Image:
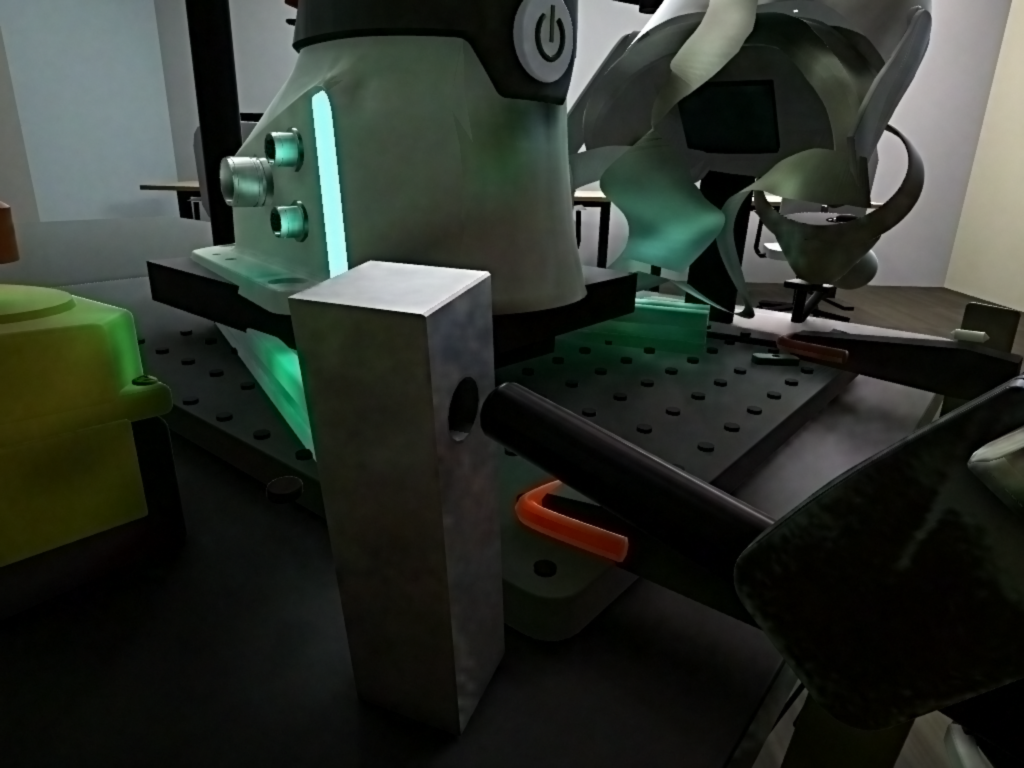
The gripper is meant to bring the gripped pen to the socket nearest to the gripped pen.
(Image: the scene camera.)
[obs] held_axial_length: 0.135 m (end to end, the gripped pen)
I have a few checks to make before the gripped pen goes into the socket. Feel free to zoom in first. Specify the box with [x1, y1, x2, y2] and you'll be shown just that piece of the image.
[400, 240, 690, 530]
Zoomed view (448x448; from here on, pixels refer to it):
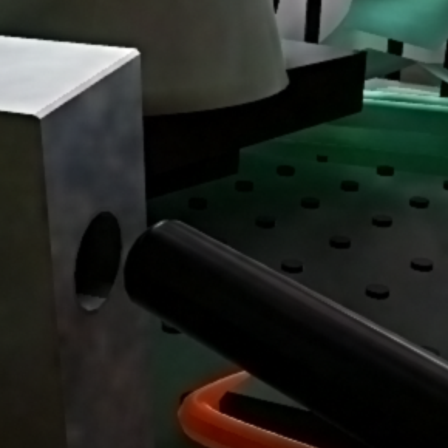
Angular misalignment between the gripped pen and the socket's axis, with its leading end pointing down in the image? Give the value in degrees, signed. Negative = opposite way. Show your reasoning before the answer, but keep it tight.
Leading end at (148, 257)
30 mm back along its center line: (368, 381)
If it were straight, that would be at (413, 303)
The difference has a component of 81.7 px down in the image
At about 9.99 px/mm, that's 81.7 / 9.99 = 8.2 mm
Its rear end leans asin(8.2 / 30) = 16° that way, so its leading end points up in the image
Answer: -16
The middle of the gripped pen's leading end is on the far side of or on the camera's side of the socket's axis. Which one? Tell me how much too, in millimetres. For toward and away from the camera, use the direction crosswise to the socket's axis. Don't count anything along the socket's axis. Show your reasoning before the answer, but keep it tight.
Leading end at (148, 257), socket at (99, 260)
Gap along the axis ≈ 5.1 mm
Pushed straight in, it lands at (108, 250)
Its miss has a component of 7.8 px away from the camera
Scale that way ≈ 3.6 px/mm
Offset = 7.8 / 3.6 = 2.2 mm
Answer: 2.2 mm to the far side
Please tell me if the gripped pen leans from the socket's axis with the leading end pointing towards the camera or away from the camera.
away
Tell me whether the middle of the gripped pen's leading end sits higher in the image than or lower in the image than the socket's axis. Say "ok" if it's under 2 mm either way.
ok
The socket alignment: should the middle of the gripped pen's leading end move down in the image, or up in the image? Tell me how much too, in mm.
1.3 mm down
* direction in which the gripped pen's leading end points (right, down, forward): [-0.73, -0.38, 0.57]
